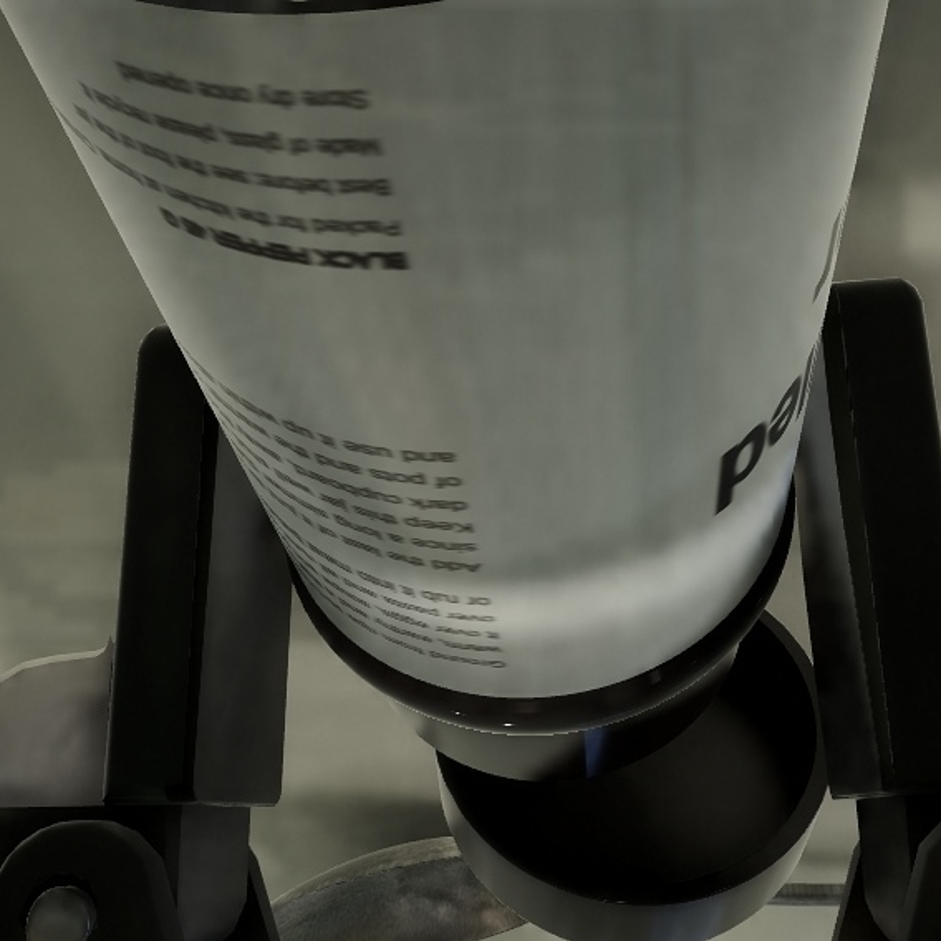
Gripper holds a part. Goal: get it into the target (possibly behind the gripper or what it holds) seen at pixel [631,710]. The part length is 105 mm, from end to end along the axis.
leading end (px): [549, 596]
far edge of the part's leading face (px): [560, 440]
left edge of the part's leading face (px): [363, 589]
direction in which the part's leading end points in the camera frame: [0.11, 0.51, 0.85]
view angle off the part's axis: 28.0 deg
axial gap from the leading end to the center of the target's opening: 15.8 mm
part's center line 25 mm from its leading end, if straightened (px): [551, 420]
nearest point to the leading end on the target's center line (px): [641, 626]
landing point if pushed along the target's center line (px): [548, 681]

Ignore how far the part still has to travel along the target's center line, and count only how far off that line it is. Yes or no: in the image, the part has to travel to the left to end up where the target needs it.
No

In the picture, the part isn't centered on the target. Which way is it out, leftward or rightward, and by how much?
Leftward, 9.5 mm

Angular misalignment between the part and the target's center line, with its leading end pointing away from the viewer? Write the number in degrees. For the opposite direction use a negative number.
+10.3

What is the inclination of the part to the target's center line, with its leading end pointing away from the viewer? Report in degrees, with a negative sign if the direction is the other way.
+10.3

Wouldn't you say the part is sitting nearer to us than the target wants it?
No

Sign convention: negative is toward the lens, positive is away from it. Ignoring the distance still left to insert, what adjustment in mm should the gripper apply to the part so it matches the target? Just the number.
-3.0
